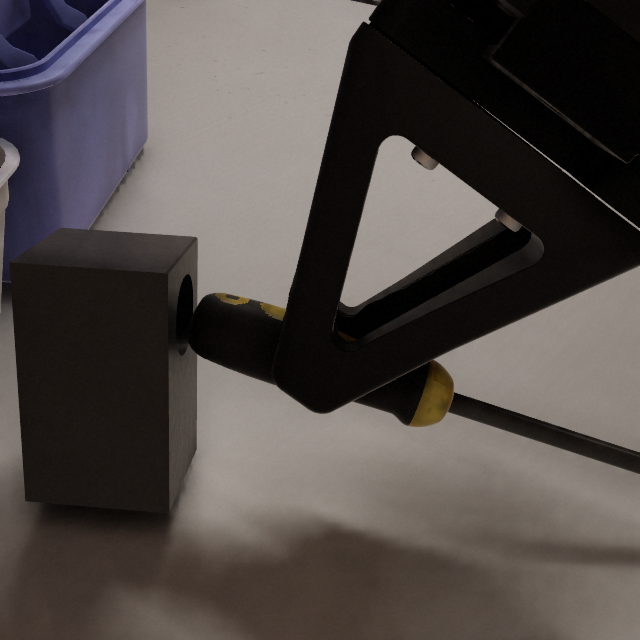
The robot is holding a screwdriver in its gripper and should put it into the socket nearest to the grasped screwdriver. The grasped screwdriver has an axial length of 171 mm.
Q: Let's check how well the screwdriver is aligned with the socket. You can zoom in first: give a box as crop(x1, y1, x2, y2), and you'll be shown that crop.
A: crop(120, 140, 470, 490)
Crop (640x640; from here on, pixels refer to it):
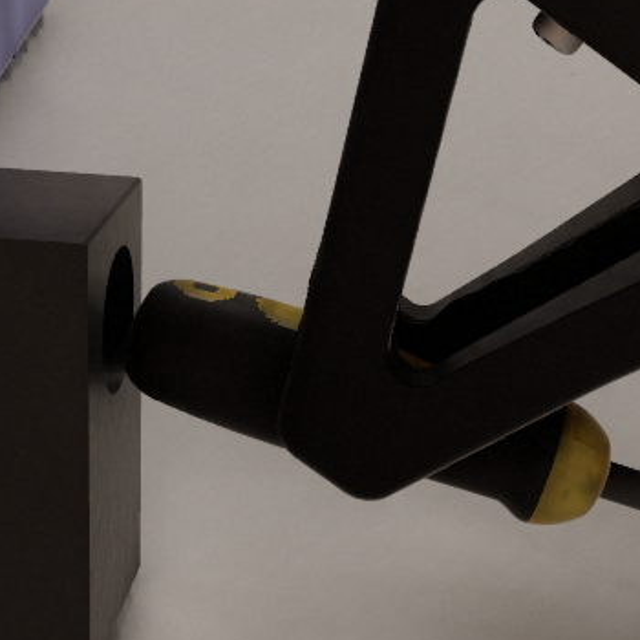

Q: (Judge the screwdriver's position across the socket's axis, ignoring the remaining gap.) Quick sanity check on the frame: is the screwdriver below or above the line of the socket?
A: Below

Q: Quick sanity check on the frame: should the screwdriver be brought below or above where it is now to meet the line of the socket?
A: Above

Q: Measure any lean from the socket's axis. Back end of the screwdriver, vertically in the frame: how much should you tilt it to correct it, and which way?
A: 14°, up

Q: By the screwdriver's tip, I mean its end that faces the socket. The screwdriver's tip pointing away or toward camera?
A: toward

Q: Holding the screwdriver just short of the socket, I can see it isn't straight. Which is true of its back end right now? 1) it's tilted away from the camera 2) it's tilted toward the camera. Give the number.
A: 1
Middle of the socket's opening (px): (118, 319)
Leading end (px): (132, 326)
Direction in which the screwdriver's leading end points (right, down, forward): [-0.95, -0.31, -0.02]
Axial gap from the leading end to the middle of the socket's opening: 2 mm
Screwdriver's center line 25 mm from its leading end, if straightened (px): (328, 340)
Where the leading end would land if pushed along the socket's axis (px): (118, 325)
